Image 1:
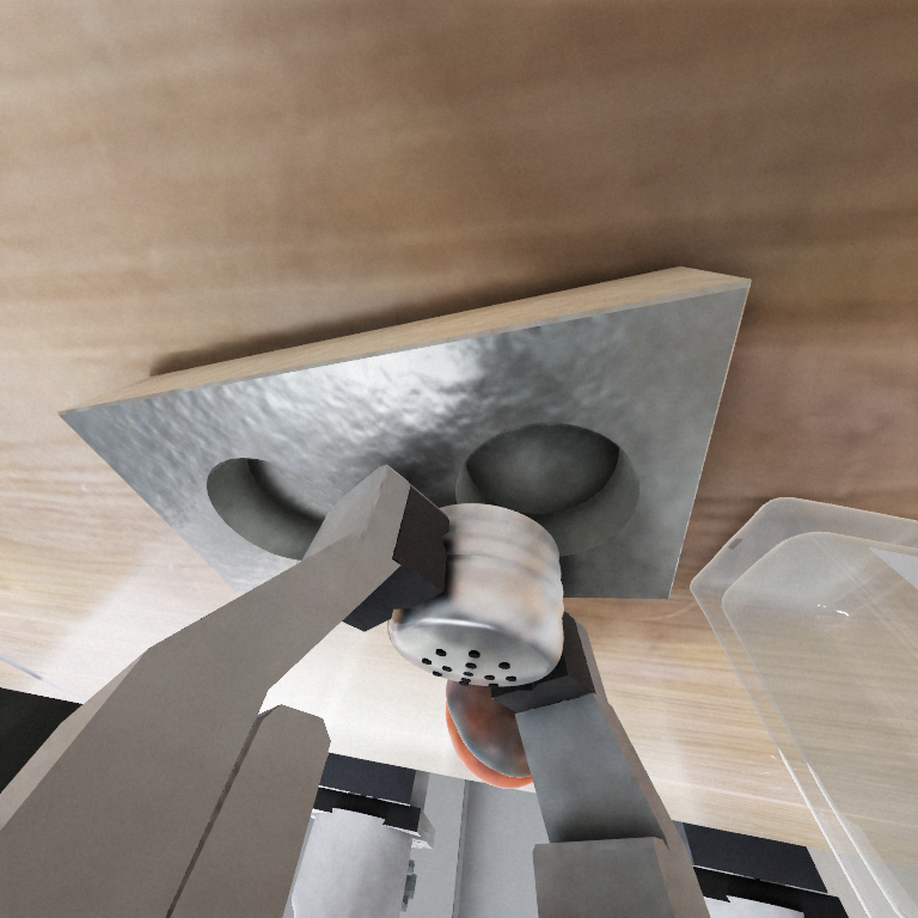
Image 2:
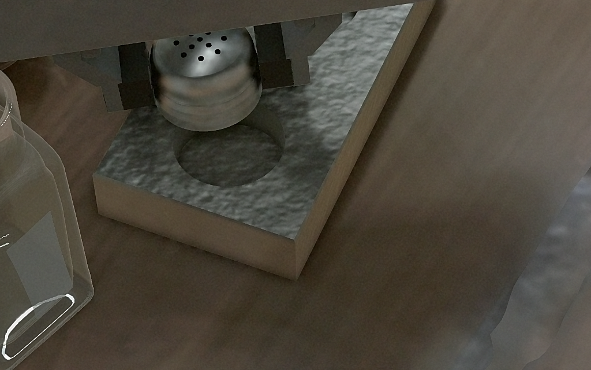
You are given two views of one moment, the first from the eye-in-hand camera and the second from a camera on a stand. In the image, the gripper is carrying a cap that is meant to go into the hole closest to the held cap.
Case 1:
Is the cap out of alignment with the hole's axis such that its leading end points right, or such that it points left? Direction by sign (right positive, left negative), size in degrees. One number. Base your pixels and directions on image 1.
+0.2

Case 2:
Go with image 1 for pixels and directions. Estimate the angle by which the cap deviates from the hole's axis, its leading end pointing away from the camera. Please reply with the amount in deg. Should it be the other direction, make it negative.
-4.0

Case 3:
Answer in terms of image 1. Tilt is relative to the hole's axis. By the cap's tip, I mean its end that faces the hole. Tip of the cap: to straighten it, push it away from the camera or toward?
Away

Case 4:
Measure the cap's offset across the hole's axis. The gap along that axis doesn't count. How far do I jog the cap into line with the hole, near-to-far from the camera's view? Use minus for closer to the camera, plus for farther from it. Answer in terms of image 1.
-14.7 mm

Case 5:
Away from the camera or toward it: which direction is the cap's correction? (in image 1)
Toward the camera.

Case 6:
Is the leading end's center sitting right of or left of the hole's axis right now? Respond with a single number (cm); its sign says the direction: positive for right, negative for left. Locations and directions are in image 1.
-1.21
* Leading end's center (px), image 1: (480, 555)
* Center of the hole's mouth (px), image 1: (542, 500)
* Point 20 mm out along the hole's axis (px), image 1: (552, 597)
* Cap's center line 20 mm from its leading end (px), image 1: (470, 657)
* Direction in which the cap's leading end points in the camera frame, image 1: [0.14, -0.63, 0.77]
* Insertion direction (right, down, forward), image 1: [0.15, -0.57, 0.81]
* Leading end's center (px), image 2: (208, 89)
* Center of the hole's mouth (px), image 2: (228, 141)
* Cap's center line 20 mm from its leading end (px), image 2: (200, 45)
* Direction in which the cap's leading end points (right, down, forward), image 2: [0.08, 0.62, 0.78]
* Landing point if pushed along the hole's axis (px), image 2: (208, 94)
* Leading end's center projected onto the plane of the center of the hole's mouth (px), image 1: (481, 547)

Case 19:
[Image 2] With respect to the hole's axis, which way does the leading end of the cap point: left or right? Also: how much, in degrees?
Right, 3.1°

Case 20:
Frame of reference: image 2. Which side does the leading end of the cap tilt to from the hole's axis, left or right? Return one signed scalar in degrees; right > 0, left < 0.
+3.1

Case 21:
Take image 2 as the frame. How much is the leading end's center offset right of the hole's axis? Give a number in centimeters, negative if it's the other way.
-0.50

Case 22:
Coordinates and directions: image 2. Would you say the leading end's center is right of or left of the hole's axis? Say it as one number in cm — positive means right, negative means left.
-0.50
